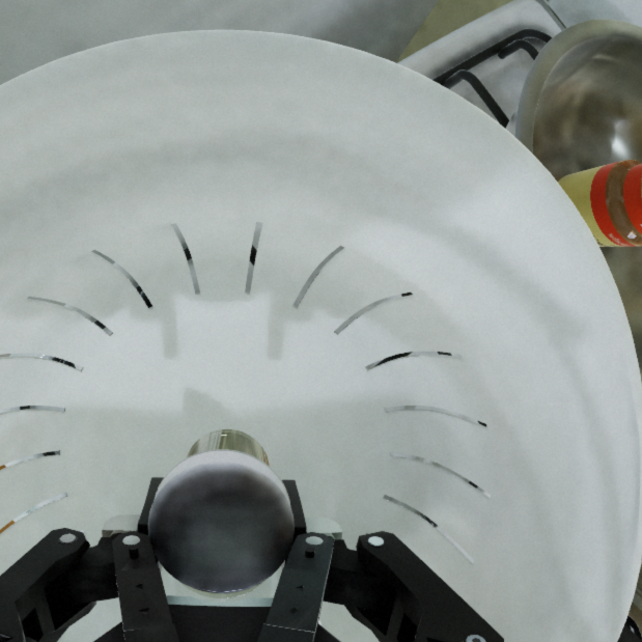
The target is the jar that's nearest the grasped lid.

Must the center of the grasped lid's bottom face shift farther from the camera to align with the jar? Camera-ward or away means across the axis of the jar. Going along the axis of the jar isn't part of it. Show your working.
Leading end at [221, 514], jar at [221, 553]
Gap along the axis ≈ 3.5 mm
Pushed straight on, it lands at [222, 510]
Its miss has a component of 42.6 px closer to the camera
Scale that way ≈ 2.63 px/mm
Offset = 42.6 / 2.63 = 16.2 mm
Answer: Yes

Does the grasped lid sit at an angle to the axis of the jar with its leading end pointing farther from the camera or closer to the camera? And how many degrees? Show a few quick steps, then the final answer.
Leading end at [221, 514]
10 mm back along its center line: [221, 527]
If it were straight, that would be at [220, 528]
The difference has a component of 0.8 px closer to the camera
At about 2.92 px/mm, that's 0.8 / 2.92 = 0.3 mm
Its rear end leans asin(0.3 / 10) = 2° that way, so its leading end points farther from the camera
Answer: Farther, 2 degrees

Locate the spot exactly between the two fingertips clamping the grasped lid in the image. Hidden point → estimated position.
[223, 497]

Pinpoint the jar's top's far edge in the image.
[217, 599]

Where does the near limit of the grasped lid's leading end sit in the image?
[226, 448]
